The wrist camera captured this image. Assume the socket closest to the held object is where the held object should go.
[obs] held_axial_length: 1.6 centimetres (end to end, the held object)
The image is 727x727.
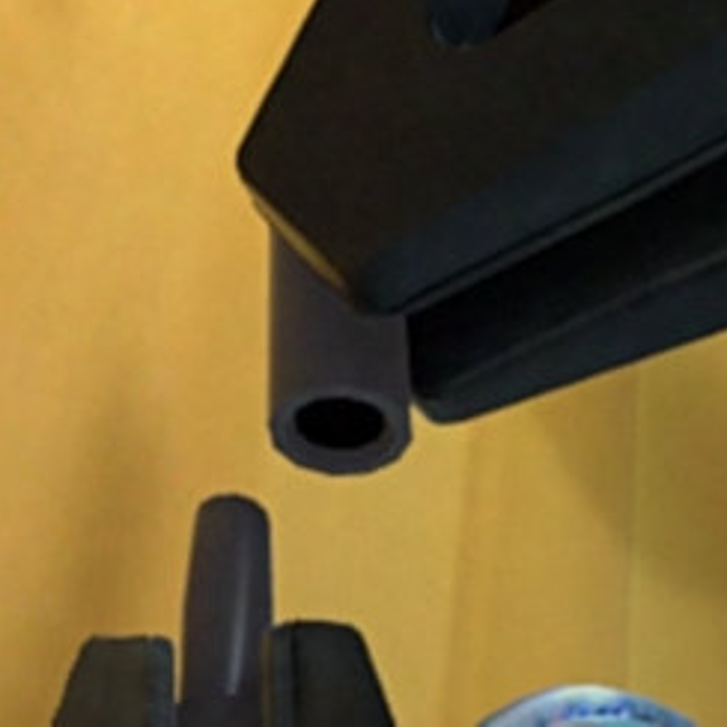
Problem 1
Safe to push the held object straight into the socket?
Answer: No. Swing the held object's back end 6 degrees away from the camera, pivoting on its leading end. Shift the held object 6.2 mm right and 4.3 mm toward the camera. Then guide it straight in.
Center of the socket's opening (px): (340, 431)
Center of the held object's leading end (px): (232, 520)
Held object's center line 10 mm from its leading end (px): (224, 687)
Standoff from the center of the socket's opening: 3.2 mm
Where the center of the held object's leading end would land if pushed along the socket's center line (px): (234, 469)
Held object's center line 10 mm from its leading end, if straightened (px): (223, 700)
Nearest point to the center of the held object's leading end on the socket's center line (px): (341, 482)
